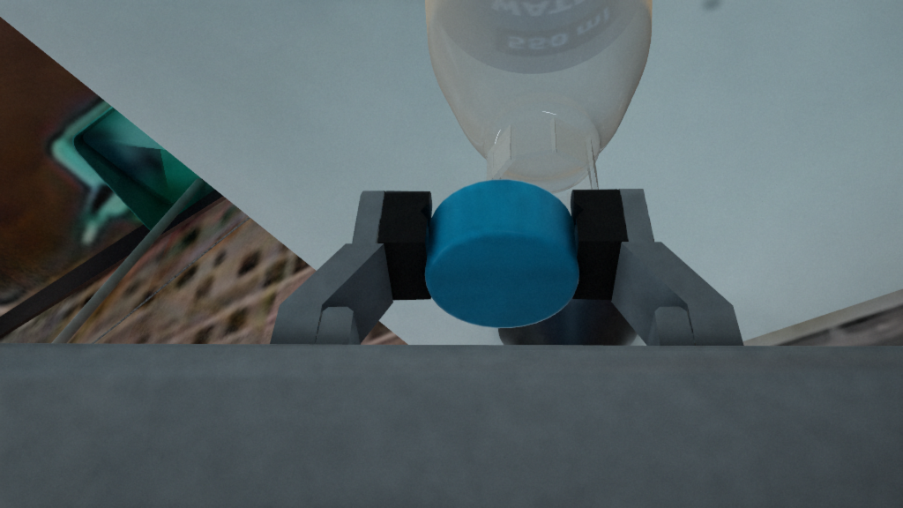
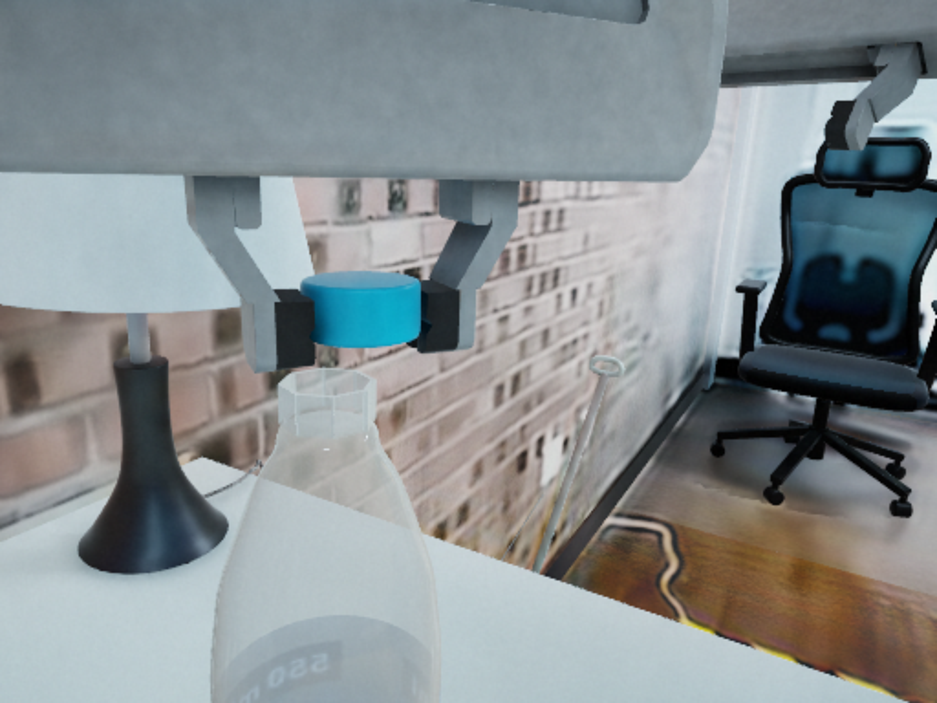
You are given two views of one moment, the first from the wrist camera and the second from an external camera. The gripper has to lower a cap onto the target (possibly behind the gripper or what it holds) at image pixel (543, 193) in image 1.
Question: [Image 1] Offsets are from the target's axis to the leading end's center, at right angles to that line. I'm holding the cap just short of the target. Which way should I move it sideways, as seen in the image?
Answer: Right.
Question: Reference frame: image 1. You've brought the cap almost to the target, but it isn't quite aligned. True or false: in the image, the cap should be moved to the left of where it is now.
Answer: False
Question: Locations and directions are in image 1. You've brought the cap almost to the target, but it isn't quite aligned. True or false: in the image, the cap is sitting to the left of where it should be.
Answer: True
